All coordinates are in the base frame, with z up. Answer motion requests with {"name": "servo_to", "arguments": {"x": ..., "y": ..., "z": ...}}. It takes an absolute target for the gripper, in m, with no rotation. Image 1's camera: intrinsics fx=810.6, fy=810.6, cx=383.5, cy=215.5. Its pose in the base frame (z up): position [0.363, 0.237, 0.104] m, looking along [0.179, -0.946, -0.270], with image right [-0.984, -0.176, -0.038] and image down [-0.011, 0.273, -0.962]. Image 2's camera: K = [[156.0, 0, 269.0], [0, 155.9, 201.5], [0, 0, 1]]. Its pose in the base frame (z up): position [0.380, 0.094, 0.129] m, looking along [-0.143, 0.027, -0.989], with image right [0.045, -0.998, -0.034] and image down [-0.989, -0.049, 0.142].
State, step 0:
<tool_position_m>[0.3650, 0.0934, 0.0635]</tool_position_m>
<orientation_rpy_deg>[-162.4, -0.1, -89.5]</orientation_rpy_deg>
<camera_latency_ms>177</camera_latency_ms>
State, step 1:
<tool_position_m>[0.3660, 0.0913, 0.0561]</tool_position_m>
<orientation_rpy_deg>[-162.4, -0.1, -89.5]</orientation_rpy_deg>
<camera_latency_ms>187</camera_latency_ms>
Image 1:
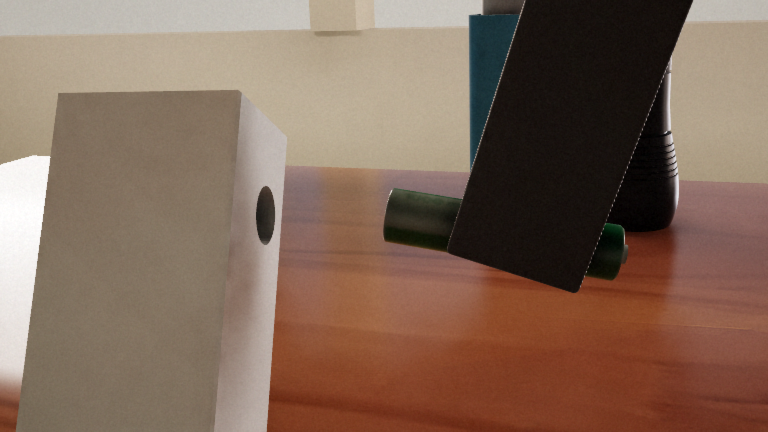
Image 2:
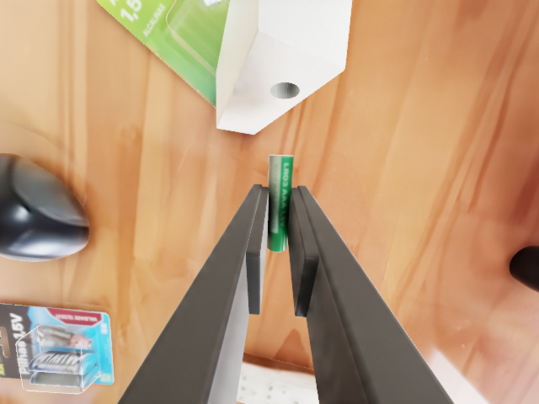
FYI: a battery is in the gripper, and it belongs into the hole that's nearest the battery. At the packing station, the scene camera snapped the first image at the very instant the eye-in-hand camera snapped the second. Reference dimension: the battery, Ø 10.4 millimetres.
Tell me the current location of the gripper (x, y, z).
[0.3660, 0.0913, 0.0561]
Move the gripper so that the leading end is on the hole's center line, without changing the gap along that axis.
{"name": "servo_to", "arguments": {"x": 0.3660, "y": 0.0913, "z": 0.0556}}
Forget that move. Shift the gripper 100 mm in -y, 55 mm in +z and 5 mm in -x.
{"name": "servo_to", "arguments": {"x": 0.3610, "y": -0.0087, "z": 0.1111}}
